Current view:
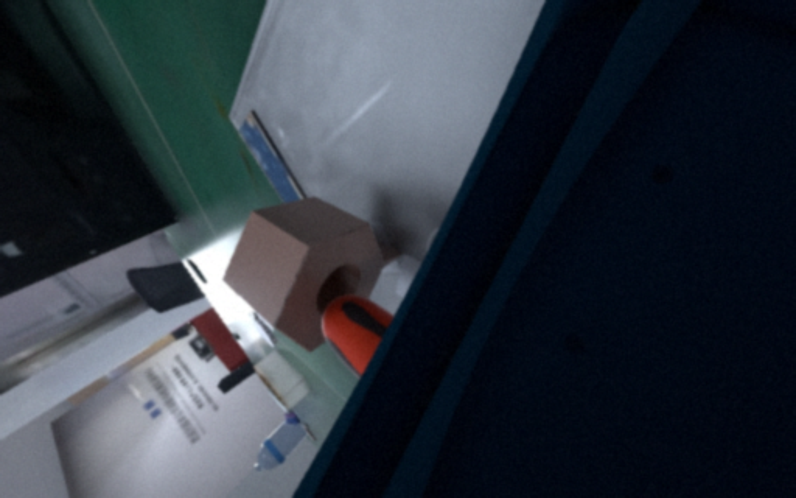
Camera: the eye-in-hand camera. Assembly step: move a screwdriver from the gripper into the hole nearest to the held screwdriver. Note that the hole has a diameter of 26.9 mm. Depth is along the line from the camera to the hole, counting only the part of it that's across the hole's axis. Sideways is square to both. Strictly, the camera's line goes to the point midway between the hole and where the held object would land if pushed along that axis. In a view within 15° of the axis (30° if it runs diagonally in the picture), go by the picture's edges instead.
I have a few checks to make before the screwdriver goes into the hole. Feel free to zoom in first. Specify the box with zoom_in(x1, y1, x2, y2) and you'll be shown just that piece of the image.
zoom_in(270, 210, 430, 370)
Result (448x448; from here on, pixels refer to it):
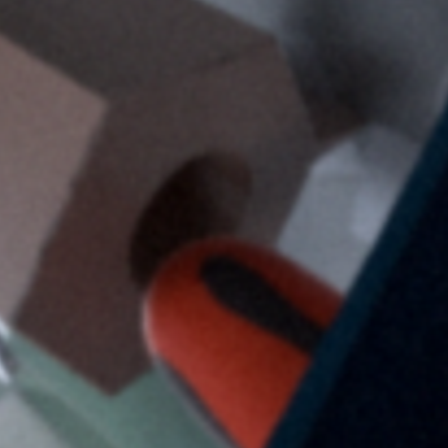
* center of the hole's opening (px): (194, 222)
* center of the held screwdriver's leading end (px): (178, 276)
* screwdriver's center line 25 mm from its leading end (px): (286, 367)
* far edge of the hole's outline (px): (227, 248)
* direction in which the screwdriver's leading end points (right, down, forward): [-0.73, -0.40, 0.55]
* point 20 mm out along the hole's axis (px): (285, 284)
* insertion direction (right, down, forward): [-0.79, -0.41, 0.47]
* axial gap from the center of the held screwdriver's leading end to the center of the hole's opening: 4 mm
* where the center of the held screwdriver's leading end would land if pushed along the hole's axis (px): (161, 263)
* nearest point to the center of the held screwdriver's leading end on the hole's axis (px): (212, 234)

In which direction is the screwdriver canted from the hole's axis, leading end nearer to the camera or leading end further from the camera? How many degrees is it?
further, 5°

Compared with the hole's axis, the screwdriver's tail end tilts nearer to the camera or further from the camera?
nearer

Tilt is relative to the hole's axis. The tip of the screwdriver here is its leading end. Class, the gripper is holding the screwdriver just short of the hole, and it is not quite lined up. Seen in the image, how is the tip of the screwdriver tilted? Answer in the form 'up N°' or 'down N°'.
up 3°

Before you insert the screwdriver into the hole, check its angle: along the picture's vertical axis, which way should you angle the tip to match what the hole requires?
Down
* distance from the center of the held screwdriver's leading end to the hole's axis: 8 mm
